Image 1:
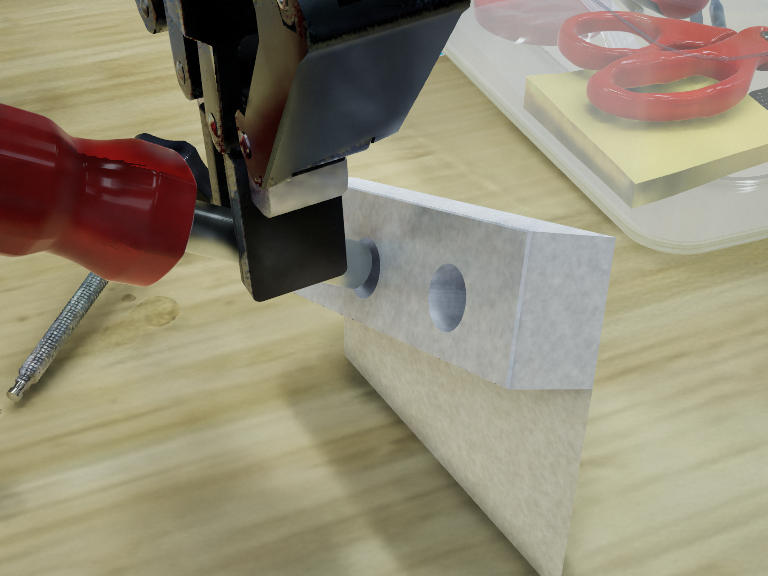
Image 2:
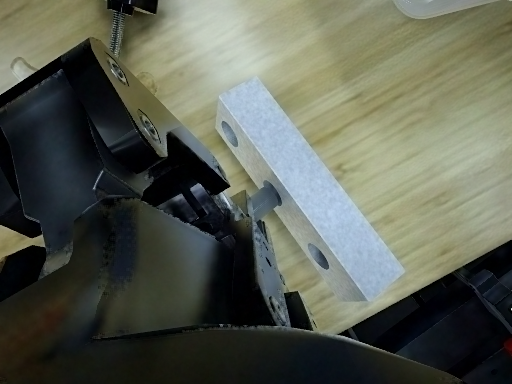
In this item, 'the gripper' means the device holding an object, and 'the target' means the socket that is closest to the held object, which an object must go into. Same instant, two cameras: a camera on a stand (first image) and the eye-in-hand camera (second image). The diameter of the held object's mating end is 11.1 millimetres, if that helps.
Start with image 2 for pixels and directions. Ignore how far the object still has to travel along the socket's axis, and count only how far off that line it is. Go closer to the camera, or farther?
Farther.
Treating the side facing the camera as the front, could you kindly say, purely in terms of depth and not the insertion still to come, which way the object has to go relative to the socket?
Toward the back
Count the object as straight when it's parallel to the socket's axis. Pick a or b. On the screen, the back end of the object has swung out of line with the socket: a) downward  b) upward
a
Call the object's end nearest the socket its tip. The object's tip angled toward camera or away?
away
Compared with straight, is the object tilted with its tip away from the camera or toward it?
It's tilted with its tip away from the camera.
